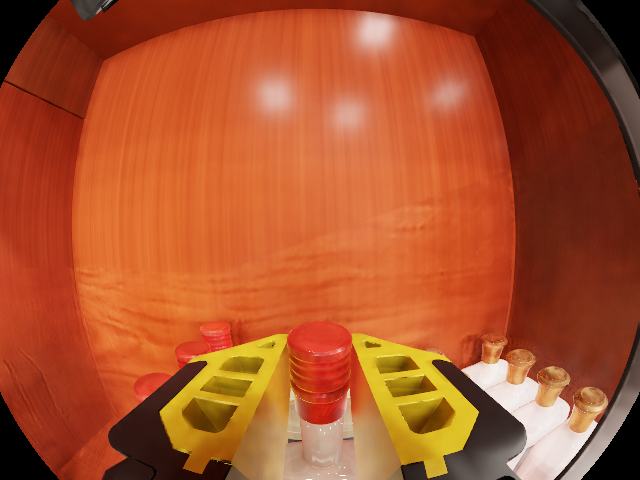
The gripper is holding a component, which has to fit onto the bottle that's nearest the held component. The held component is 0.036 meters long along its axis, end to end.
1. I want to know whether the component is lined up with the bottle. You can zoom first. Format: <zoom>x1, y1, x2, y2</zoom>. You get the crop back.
<zoom>230, 290, 370, 430</zoom>
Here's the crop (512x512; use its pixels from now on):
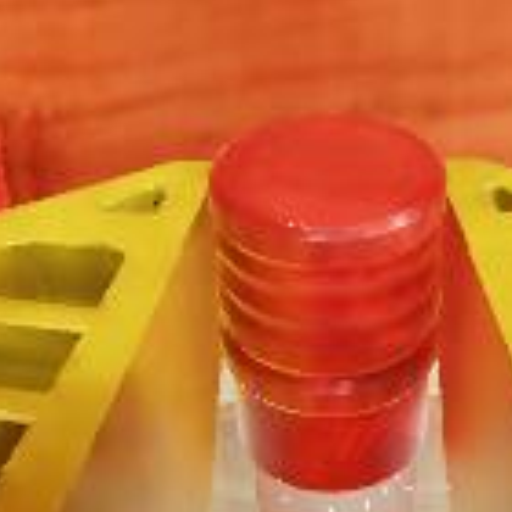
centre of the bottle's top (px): [334, 439]
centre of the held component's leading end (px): [332, 428]
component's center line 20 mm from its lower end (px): [329, 300]
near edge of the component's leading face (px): [334, 496]
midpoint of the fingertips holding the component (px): [328, 200]
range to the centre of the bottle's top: 10.9 cm
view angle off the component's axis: 42°
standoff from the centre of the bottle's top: 1.5 mm
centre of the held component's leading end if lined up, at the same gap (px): [333, 430]
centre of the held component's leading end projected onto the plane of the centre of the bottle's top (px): [332, 437]
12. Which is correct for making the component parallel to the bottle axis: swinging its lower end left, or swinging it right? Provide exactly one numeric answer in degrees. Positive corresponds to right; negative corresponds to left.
0
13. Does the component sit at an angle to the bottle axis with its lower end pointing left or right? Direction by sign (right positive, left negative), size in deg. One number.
0
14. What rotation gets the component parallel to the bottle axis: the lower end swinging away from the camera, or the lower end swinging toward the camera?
toward
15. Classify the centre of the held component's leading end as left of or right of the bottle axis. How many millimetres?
0.2 mm left
